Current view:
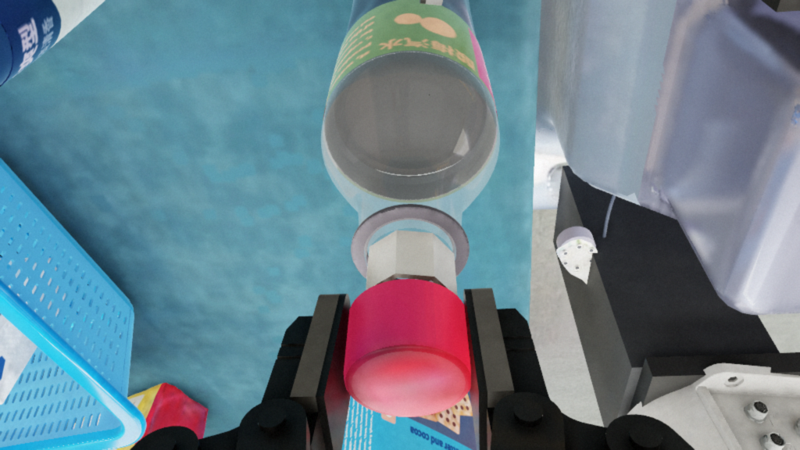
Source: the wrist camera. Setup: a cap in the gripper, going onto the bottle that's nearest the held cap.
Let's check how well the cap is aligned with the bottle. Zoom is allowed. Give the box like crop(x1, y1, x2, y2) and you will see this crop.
crop(310, 230, 480, 400)
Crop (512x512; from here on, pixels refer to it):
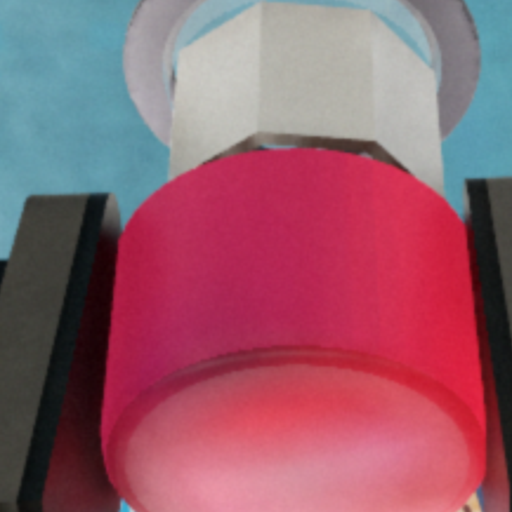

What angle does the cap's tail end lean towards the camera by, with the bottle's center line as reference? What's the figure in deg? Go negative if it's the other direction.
-1

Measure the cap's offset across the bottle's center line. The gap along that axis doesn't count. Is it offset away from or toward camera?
Away

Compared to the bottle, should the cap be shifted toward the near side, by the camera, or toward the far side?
Toward the near side, 2.4 mm.
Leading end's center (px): (294, 270)
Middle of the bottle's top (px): (301, 231)
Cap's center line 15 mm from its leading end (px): (296, 422)
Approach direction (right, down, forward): [0.01, -0.65, 0.76]
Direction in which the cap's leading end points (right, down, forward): [0.00, -0.66, 0.75]
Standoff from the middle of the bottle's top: 2.2 mm
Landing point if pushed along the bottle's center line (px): (294, 251)
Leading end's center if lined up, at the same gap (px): (301, 251)
